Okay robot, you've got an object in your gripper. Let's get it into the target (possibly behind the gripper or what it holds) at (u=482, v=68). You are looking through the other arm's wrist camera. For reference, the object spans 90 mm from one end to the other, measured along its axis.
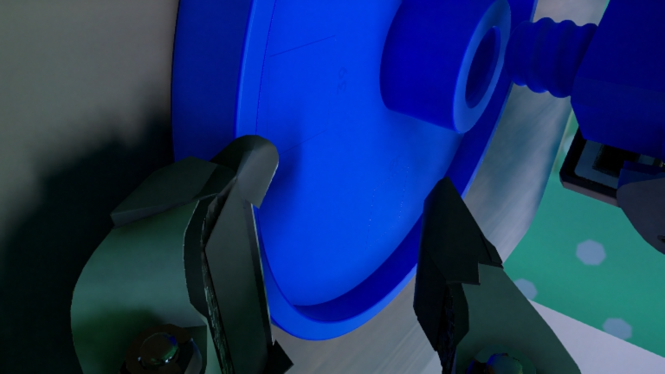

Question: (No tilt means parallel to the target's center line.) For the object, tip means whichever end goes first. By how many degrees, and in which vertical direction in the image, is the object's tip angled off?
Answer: 3° down
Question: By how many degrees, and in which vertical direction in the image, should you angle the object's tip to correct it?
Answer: 3° up
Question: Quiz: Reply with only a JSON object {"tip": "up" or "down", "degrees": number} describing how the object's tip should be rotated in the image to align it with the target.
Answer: {"tip": "up", "degrees": 3}
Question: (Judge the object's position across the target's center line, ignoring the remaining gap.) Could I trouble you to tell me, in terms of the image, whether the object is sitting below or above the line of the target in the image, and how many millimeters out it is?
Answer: Above, 7.9 mm
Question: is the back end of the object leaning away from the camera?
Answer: no
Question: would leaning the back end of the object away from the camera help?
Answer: yes
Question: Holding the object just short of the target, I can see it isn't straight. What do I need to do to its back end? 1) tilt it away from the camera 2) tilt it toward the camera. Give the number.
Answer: 1
